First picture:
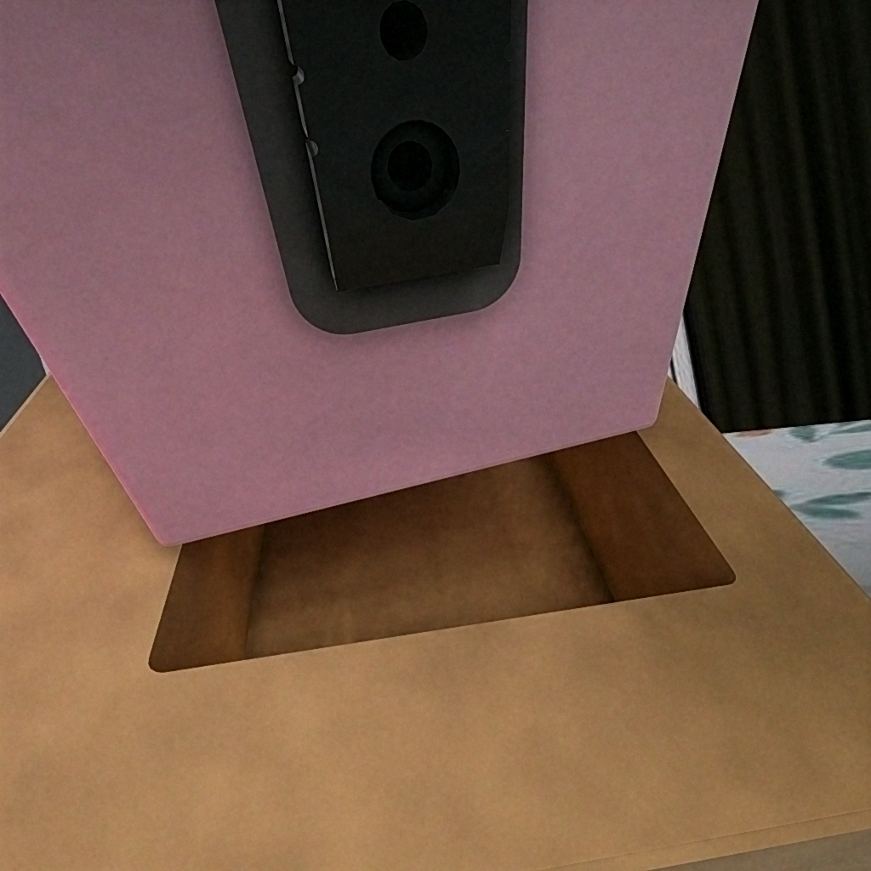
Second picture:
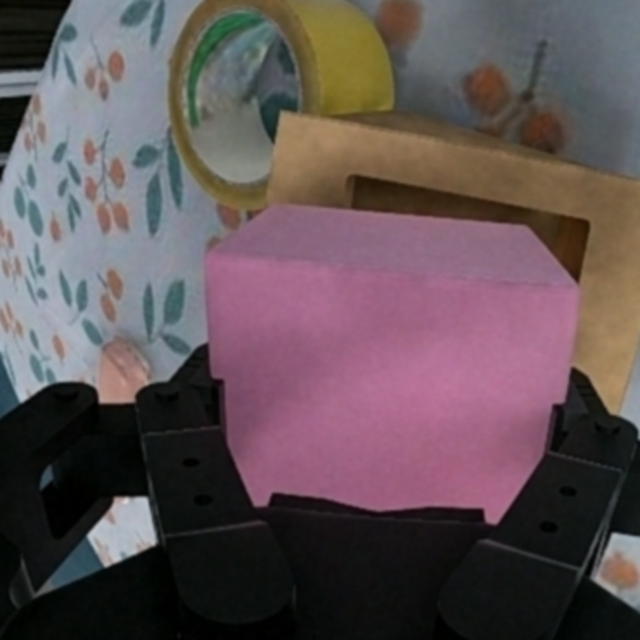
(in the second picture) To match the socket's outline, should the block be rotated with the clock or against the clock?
with
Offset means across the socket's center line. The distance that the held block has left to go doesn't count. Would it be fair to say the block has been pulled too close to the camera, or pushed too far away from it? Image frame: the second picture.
pushed
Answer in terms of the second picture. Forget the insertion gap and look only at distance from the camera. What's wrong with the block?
Too far from the camera.
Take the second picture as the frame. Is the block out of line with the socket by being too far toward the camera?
No
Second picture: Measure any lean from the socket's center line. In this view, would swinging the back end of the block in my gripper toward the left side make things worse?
Yes
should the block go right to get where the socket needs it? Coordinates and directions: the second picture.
yes
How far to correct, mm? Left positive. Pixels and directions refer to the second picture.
-17.0 mm
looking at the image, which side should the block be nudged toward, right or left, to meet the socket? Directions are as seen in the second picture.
right
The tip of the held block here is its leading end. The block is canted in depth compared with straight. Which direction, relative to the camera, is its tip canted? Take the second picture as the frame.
Toward the camera
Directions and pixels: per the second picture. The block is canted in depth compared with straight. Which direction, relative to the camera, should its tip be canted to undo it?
Away from the camera
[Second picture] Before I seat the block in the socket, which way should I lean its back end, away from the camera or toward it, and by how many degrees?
Toward the camera, by 4 degrees.
